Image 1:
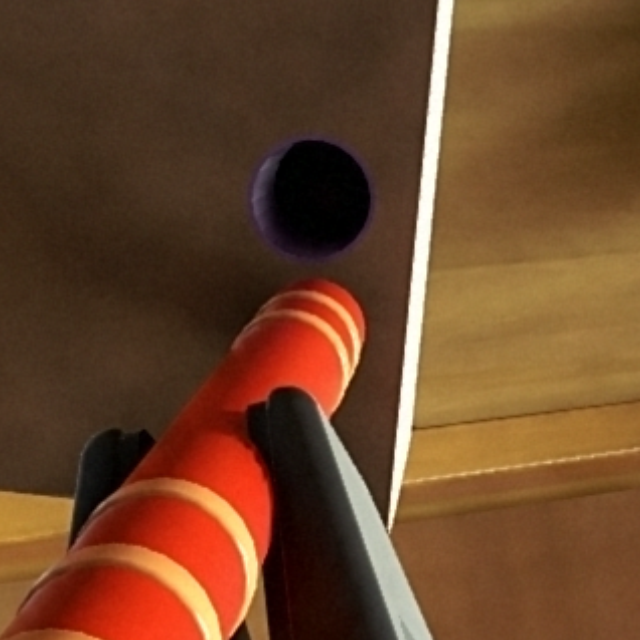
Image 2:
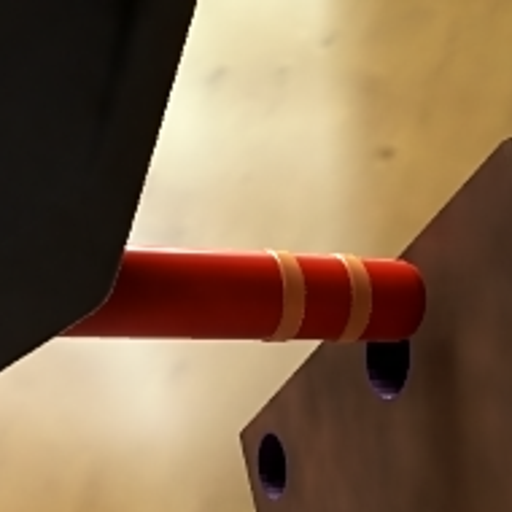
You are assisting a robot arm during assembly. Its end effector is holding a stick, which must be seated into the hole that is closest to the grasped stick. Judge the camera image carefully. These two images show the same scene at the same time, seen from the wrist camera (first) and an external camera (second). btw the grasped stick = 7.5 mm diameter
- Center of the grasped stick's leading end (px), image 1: [316, 325]
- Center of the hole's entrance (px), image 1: [311, 199]
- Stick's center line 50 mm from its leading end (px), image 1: [172, 555]
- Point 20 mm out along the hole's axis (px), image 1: [277, 225]
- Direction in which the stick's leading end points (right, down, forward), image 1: [0.12, -0.23, 0.97]
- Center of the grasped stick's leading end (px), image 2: [410, 301]
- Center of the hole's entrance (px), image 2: [387, 356]
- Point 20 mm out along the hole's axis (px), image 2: [205, 357]
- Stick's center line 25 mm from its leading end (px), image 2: [162, 293]
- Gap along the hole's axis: 2.0 mm
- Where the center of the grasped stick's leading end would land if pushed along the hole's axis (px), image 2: [427, 302]
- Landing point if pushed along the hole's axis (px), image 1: [318, 321]
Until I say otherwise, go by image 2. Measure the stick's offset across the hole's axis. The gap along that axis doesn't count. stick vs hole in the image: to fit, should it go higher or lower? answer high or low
low
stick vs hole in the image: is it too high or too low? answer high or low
high
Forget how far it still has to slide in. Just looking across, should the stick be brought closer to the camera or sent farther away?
farther away
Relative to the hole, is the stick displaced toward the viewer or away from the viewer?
Toward the viewer
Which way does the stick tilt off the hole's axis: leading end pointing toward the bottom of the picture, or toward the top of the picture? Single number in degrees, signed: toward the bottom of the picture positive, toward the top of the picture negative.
0.3
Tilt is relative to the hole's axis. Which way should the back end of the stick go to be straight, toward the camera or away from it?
Away from the camera, by 3.0°.
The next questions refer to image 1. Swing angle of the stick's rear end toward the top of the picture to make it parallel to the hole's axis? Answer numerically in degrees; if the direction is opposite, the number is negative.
2.7
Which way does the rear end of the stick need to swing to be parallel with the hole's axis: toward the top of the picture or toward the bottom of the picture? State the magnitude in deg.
Up, 2.7°
